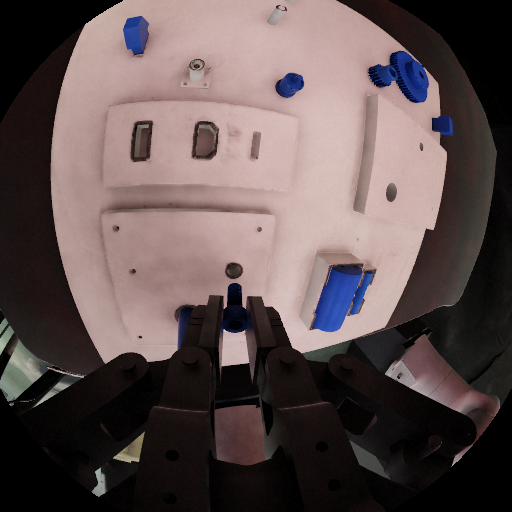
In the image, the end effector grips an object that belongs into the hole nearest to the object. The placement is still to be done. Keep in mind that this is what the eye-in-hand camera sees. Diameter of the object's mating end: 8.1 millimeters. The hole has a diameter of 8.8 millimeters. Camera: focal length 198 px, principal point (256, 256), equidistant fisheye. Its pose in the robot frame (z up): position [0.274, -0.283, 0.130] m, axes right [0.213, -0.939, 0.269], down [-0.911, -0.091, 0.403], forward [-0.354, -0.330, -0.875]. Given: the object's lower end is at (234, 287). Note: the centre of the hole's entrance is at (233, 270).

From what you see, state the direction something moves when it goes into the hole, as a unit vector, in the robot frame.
[0.00, 0.00, -1.00]
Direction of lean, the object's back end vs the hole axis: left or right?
left
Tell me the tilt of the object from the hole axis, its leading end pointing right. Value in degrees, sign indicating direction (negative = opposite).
11.7
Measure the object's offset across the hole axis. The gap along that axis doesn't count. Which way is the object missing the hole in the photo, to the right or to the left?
It's missing it to the left.
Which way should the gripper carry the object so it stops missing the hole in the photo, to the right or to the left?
It should carry it to the right.
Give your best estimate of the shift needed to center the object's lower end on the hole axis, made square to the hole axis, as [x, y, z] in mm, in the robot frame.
[0.6, -3.0, 0.0]
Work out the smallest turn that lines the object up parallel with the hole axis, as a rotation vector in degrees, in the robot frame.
[9, 9, 0]
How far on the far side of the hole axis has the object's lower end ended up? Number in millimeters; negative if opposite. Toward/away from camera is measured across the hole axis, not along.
-0.7
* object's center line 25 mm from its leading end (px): (234, 320)
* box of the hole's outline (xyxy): [227, 264, 240, 276]
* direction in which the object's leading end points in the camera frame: [-0.09, -0.51, 0.85]
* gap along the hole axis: 20.3 mm
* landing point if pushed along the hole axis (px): (229, 271)
